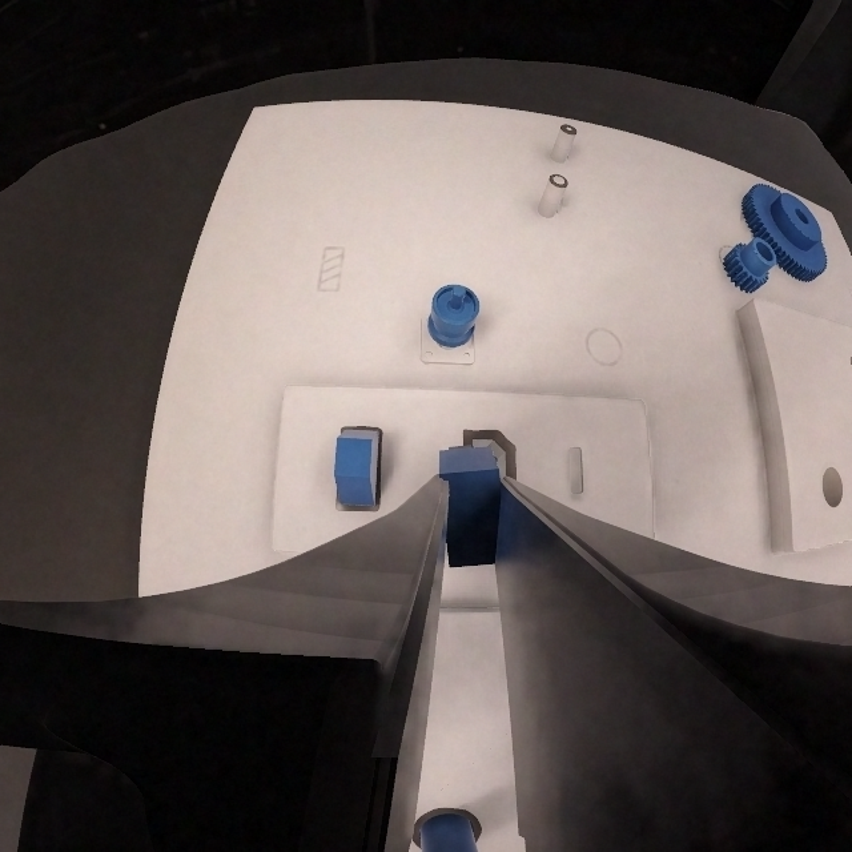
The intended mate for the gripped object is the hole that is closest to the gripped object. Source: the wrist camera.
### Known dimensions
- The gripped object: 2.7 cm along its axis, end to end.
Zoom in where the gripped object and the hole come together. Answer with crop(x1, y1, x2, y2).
crop(340, 370, 570, 600)
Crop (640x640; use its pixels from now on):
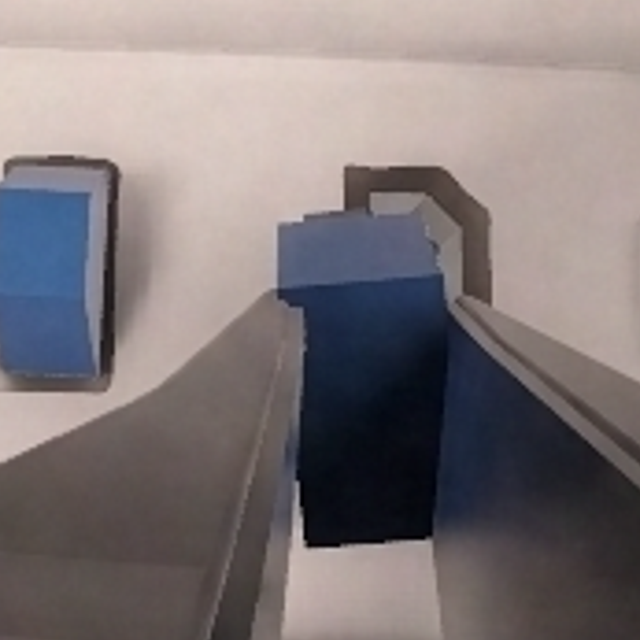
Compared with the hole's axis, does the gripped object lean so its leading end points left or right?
right
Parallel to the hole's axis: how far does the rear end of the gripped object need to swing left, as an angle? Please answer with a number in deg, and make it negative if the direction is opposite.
-5
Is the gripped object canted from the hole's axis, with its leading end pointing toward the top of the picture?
yes
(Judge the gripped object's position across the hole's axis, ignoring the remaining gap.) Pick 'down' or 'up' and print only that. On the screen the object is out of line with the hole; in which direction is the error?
down
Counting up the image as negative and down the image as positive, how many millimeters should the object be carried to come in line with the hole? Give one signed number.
-3.7 mm
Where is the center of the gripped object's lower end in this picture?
[354, 296]
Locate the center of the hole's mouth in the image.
[416, 278]
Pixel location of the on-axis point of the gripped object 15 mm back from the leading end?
[363, 358]
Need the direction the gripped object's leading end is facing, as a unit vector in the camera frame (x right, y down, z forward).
[0.04, -0.22, 0.97]
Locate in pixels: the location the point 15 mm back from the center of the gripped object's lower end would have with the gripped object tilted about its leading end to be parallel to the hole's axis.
[380, 269]
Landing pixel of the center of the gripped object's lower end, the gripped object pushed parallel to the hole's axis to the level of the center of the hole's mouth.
[336, 313]
